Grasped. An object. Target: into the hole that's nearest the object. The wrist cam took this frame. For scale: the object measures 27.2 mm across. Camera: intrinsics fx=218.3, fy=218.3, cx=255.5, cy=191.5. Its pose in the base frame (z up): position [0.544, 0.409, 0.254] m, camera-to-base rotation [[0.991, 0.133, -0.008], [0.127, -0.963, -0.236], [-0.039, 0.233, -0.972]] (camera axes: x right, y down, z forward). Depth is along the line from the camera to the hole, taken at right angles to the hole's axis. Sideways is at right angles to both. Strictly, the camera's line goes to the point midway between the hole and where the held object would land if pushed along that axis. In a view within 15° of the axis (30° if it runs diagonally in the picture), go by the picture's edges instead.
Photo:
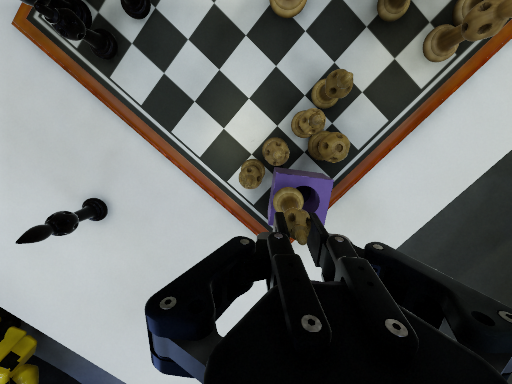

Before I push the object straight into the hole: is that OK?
No. Tilt the object's back end 7 degrees toward the viewer, pivoting on its leading end. Shift the object 12.0 mm to the right and 9.1 mm away from the viewer. Then guide it straight in.

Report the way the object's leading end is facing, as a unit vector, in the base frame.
[-0.05, 0.10, -0.99]

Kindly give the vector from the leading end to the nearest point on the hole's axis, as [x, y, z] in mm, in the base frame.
[15.0, -0.5, 0.0]

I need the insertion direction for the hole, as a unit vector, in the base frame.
[0.00, 0.00, -1.00]
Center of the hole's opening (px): (303, 201)
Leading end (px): (287, 200)
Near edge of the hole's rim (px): (296, 187)
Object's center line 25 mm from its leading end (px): (292, 212)
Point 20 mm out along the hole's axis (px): (307, 208)
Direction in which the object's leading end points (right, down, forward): [0.00, -0.34, 0.94]
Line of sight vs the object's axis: 23 degrees
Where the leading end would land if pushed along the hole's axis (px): (287, 198)
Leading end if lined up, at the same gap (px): (304, 203)
